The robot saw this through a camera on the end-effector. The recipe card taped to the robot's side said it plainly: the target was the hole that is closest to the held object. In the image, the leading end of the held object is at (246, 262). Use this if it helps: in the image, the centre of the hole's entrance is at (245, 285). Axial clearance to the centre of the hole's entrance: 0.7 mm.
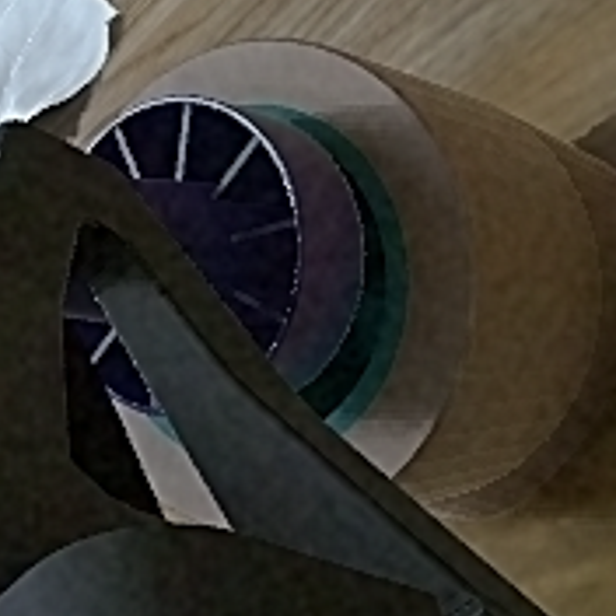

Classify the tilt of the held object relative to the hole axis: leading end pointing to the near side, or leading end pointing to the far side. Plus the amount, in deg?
1° to the near side

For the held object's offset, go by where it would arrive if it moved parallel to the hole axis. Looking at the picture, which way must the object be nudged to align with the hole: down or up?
Down

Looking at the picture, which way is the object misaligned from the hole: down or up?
Up
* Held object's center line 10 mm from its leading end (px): (196, 257)
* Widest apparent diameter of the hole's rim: 319 px
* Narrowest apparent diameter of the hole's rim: 265 px
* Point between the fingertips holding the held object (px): (22, 208)
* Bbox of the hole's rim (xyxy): [120, 126, 386, 445]
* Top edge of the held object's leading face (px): (256, 120)
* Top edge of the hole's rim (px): (255, 126)
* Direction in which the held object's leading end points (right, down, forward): [0.54, 0.03, 0.84]
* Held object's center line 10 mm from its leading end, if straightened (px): (197, 258)
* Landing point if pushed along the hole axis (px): (249, 262)
